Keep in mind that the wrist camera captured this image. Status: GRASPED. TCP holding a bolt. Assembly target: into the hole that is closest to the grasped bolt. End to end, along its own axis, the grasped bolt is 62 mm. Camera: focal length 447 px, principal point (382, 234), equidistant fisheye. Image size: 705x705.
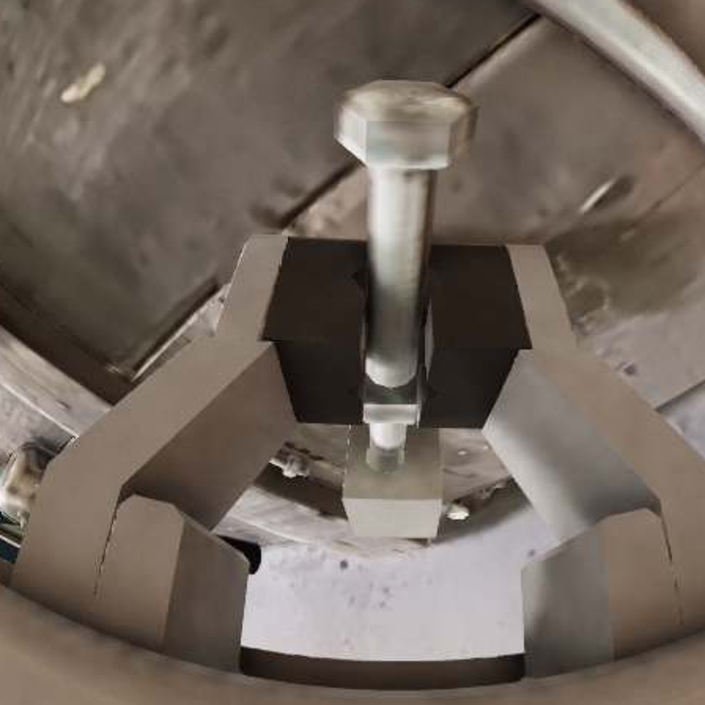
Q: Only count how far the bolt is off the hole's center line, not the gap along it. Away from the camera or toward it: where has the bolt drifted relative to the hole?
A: Away from it
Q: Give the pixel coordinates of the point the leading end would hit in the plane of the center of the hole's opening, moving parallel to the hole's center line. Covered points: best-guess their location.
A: (387, 452)
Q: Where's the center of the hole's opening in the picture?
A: (385, 456)
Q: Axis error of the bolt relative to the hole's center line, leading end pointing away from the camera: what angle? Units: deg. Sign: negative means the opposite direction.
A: -0.3
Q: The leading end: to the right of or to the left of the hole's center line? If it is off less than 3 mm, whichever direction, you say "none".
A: none
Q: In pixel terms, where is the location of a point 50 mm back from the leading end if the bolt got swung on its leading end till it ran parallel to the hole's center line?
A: (369, 203)
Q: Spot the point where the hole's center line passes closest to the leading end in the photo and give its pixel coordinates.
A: (384, 447)
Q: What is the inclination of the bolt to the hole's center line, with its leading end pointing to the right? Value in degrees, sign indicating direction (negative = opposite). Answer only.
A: -3.7
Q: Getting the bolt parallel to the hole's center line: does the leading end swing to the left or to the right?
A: Right
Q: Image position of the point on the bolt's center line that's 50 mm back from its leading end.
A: (398, 200)
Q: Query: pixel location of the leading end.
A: (387, 443)
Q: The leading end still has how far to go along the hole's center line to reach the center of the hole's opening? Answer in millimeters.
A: 3.6 mm
